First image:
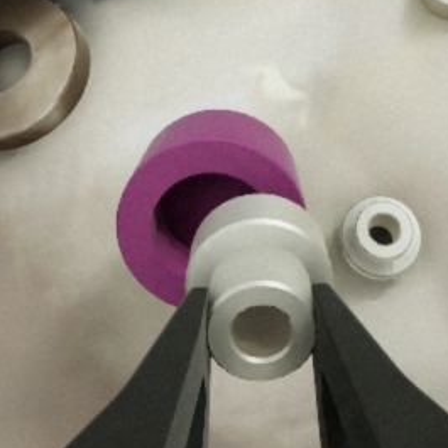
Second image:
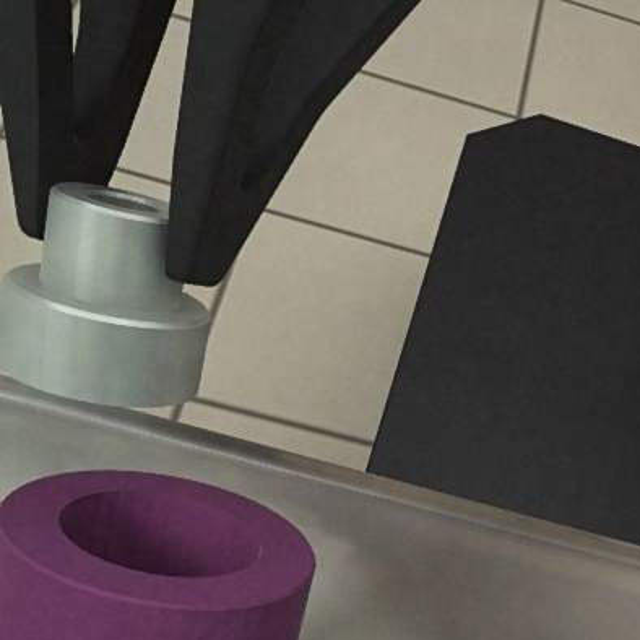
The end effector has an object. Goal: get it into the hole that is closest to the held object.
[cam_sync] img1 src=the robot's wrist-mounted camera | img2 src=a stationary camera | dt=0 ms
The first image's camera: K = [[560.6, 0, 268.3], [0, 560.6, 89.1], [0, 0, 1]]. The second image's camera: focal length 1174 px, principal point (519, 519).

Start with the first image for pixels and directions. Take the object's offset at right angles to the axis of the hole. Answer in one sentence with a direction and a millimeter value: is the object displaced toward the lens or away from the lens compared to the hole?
It is displaced 7.1 mm toward the lens.
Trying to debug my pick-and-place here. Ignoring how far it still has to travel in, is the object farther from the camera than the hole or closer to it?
Closer
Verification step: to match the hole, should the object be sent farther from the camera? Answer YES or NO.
YES
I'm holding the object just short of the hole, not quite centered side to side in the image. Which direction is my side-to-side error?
Rightward.
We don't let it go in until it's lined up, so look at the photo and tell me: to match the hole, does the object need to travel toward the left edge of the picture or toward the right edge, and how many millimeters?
Toward the left edge, 11.5 mm
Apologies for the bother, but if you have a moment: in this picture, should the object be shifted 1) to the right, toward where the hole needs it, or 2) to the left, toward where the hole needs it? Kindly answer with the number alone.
2
